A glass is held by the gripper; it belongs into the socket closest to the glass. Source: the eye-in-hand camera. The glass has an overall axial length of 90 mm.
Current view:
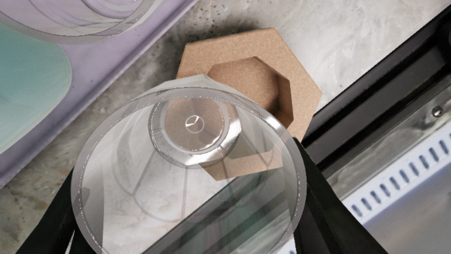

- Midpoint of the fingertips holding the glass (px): (193, 150)
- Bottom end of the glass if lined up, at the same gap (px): (243, 111)
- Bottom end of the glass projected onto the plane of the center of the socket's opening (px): (194, 121)
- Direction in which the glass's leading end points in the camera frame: [-0.11, -0.33, 0.94]
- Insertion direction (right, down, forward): [-0.10, -0.32, 0.94]
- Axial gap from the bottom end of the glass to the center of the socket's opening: 2.7 mm
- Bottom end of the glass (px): (194, 122)

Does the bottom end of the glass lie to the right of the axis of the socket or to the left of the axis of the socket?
Left

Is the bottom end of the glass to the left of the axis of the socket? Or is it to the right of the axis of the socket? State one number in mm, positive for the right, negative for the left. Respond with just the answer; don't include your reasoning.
-33.6
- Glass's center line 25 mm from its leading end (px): (195, 136)
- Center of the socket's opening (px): (243, 110)
